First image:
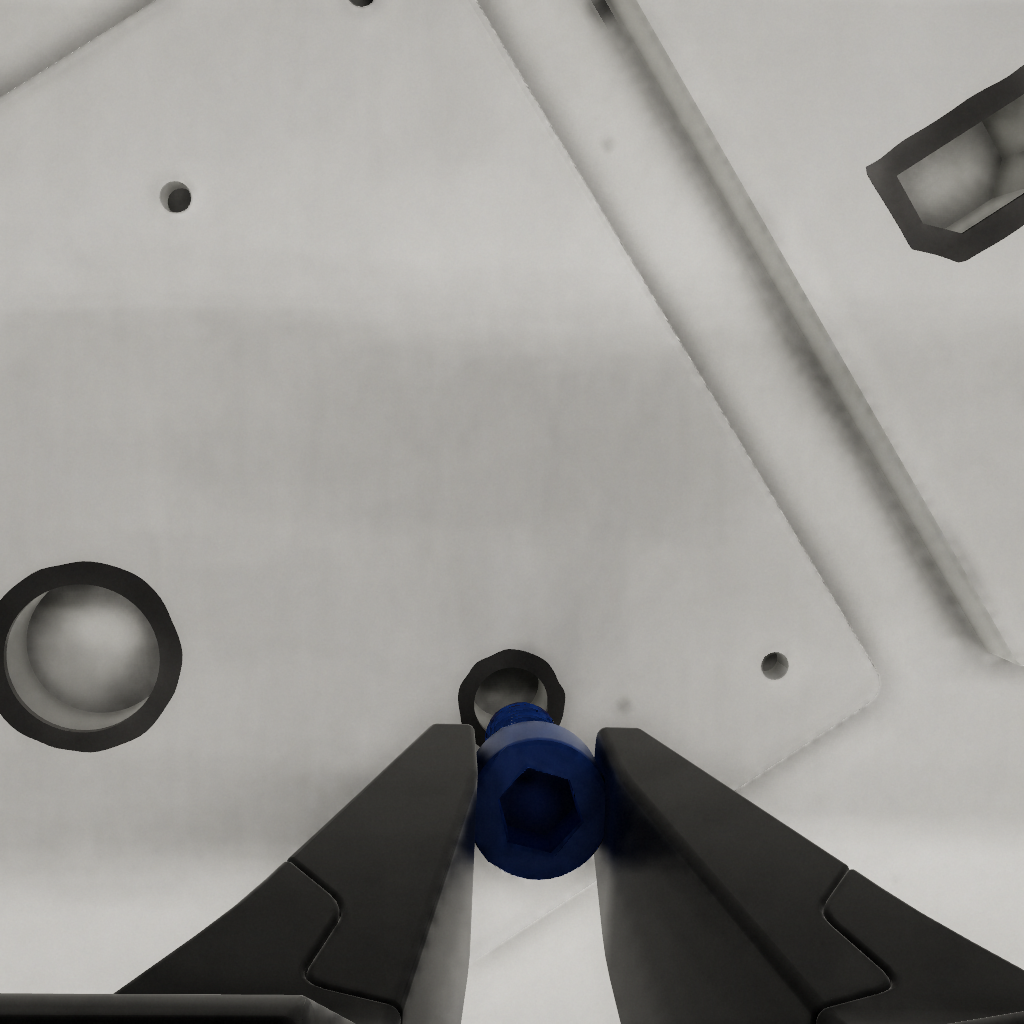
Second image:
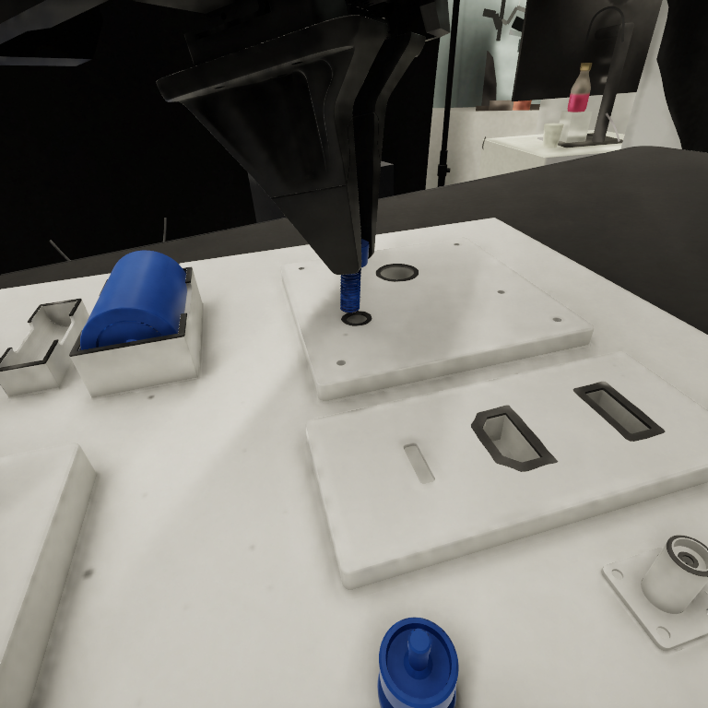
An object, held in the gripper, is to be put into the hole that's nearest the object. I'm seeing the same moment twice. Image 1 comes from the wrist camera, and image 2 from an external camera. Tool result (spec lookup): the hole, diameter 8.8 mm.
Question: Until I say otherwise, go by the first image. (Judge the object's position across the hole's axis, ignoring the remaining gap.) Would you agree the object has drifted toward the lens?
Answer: No

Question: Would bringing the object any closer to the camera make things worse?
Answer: No

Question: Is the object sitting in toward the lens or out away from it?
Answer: out

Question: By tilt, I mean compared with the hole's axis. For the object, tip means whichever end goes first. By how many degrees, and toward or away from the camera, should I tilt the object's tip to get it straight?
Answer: 5 degrees, toward the camera.

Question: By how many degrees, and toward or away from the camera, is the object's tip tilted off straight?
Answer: 5 degrees, away from the camera.
